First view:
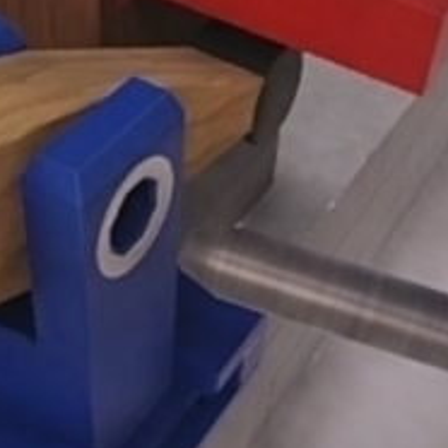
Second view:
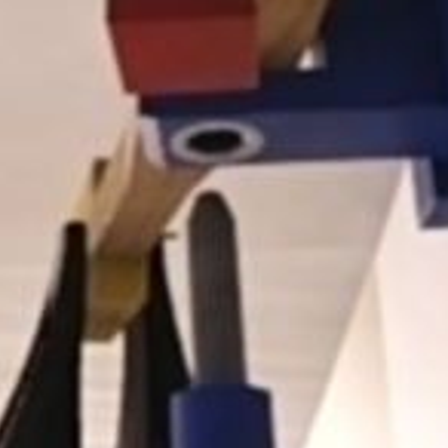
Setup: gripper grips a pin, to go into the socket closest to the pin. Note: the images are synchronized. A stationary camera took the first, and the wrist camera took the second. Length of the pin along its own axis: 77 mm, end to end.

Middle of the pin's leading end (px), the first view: (185, 248)
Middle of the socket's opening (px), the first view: (136, 216)
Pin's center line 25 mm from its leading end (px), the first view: (406, 319)
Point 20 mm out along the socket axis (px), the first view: (291, 291)
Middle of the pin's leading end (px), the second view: (209, 195)
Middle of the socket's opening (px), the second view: (216, 142)
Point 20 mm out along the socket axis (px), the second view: (223, 261)
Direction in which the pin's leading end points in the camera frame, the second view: [-0.04, -0.86, 0.50]
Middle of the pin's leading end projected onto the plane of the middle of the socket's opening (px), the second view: (206, 150)
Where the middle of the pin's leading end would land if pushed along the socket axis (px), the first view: (123, 218)

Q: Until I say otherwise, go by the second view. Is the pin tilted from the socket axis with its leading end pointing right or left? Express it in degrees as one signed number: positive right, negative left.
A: 0

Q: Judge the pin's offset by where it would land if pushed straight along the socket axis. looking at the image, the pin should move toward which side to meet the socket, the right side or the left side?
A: the right side

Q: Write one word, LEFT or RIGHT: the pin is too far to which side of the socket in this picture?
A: LEFT

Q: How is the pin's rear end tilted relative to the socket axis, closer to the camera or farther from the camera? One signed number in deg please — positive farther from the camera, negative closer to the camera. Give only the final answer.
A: -11

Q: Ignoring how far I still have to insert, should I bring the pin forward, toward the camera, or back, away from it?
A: I should bring it forward.

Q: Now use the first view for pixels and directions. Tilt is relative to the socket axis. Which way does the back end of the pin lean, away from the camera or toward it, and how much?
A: Away from the camera, 8 degrees.

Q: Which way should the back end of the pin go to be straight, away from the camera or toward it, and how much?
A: Toward the camera, 8 degrees.
